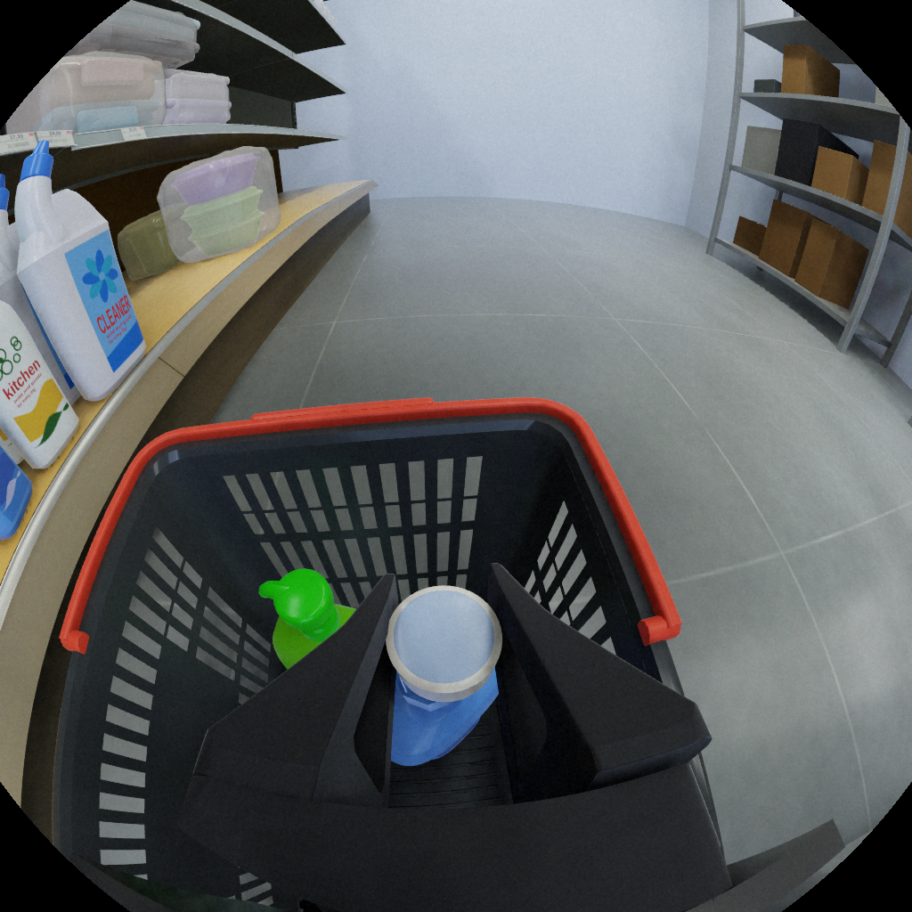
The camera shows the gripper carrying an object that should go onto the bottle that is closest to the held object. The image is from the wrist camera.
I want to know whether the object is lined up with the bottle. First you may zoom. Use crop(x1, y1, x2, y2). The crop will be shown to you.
crop(340, 570, 540, 770)
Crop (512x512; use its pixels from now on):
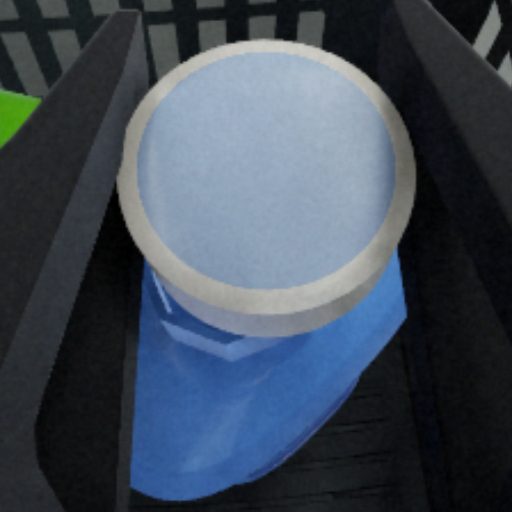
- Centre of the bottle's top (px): (224, 259)
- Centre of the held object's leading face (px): (268, 218)
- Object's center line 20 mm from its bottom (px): (266, 170)
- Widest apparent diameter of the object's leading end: 253 px
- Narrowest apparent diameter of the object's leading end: 232 px
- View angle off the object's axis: 14.1°
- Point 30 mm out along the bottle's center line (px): (208, 198)
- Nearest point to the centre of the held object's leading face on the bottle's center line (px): (214, 221)
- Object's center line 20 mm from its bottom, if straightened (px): (265, 165)
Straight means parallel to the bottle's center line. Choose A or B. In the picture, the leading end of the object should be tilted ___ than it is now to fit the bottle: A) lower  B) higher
A
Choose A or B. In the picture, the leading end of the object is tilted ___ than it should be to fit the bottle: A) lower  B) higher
B
